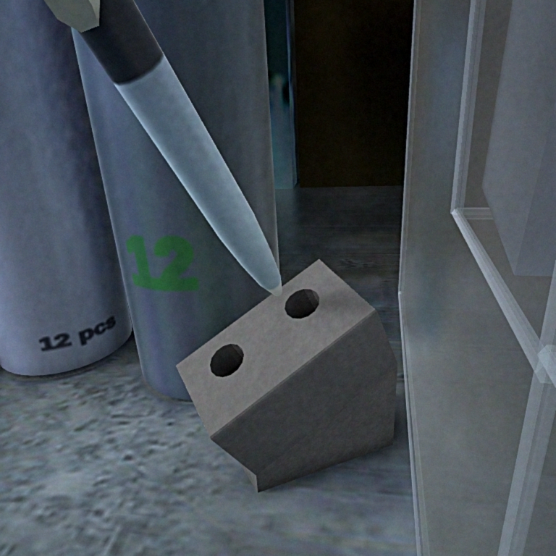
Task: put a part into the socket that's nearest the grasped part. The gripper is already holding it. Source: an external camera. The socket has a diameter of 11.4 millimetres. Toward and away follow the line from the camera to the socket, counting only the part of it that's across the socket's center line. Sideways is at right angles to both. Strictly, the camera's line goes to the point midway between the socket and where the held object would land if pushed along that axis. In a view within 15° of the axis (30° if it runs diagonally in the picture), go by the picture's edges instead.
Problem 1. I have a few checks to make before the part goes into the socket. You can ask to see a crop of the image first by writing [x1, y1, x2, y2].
[210, 220, 340, 350]
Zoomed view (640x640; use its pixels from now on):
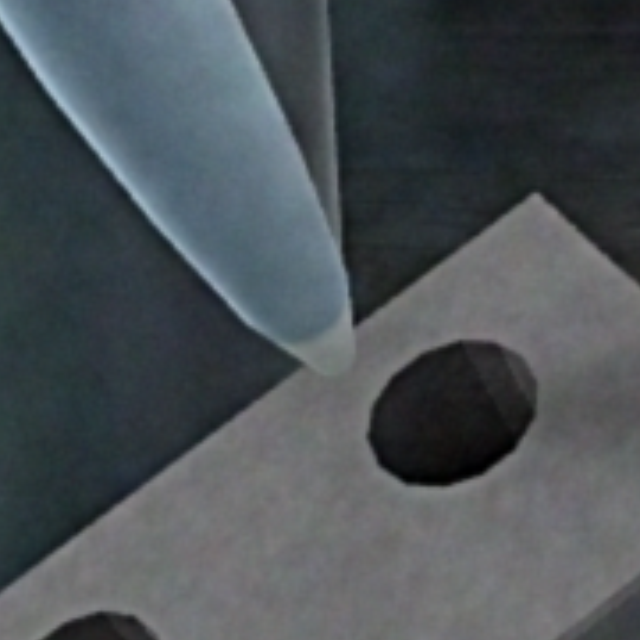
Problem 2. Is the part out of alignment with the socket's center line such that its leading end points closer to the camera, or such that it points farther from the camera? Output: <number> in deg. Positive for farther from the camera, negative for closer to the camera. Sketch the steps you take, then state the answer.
Leading end at (335, 358)
30 mm back along its center line: (132, 28)
If it were straight, that would be at (118, 7)
The difference has a component of 23.8 px closer to the camera
At about 11.26 px/mm, that's 23.8 / 11.26 = 2.1 mm
Its back end leans asin(2.1 / 30) = 4° that way, so its leading end points farther from the camera
So: 4
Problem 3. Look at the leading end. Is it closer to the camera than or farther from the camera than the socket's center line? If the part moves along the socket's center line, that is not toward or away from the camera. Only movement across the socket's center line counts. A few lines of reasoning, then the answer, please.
Leading end at (335, 358), socket at (451, 412)
Gap along the axis ≈ 7.4 mm
Pushed straight in, it lands at (379, 429)
Its miss has a component of 22.6 px farther from the camera
Scale that way ≈ 11.77 px/mm
Offset = 22.6 / 11.77 = 1.9 mm
So: farther
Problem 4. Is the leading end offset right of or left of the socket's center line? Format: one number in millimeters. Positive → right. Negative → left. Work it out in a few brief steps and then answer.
Leading end at (335, 358), socket at (451, 412)
Gap along the axis ≈ 7.4 mm
Pushed straight in, it lands at (379, 429)
Its miss has a component of 71.2 px left
Scale that way ≈ 15.92 px/mm
Offset = 71.2 / 15.92 = 4.5 mm
So: -4.5
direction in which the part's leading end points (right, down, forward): [0.35, 0.58, 0.74]
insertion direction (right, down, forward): [0.37, 0.62, 0.69]
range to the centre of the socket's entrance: 13.9 cm
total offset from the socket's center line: 4.9 mm
